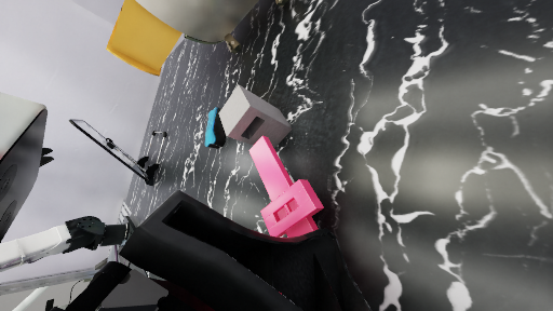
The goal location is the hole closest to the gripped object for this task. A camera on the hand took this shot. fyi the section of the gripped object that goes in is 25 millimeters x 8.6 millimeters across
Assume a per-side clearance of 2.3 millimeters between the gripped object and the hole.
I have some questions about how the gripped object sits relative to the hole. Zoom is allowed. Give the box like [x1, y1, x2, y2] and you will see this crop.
[180, 90, 310, 220]
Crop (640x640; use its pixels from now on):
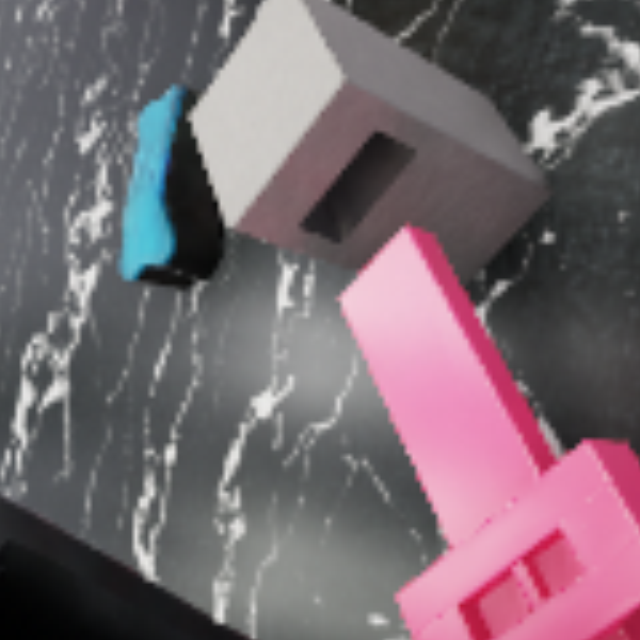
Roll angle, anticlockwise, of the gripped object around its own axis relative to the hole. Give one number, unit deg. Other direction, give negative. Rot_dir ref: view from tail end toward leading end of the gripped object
1
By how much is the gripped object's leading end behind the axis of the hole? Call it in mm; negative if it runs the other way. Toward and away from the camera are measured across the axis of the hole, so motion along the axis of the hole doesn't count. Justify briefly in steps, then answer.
Leading end at [384, 265], hole at [357, 189]
Gap along the axis ≈ 15.4 mm
Pushed straight in, it lands at [362, 221]
Its miss has a component of 30.0 px away from the viewer
Scale that way ≈ 3.18 px/mm
Offset = 30.0 / 3.18 = 9.4 mm
=> 9.4
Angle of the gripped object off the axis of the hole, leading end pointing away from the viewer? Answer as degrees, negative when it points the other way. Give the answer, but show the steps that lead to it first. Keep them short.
If it were straight, the gripped object would be seen about 49° from end-on
It's seen about 54° from end-on
Its tail end leans 54 - 49 = 5° away from the viewer, so its leading end points toward the viewer
=> -5
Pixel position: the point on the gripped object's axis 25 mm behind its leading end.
[427, 352]
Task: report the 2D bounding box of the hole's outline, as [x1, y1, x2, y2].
[296, 129, 419, 244]
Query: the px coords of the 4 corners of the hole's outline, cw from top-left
[375, 129], [419, 151], [342, 244], [296, 227]
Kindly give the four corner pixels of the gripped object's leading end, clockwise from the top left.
[405, 222], [432, 232], [364, 305], [336, 298]
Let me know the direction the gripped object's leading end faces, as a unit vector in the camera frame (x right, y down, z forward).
[-0.41, -0.76, 0.50]
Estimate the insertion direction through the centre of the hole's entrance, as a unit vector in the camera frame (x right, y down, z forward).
[-0.39, -0.71, 0.58]
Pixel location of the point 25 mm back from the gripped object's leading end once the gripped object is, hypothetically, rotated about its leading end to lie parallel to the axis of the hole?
[424, 347]
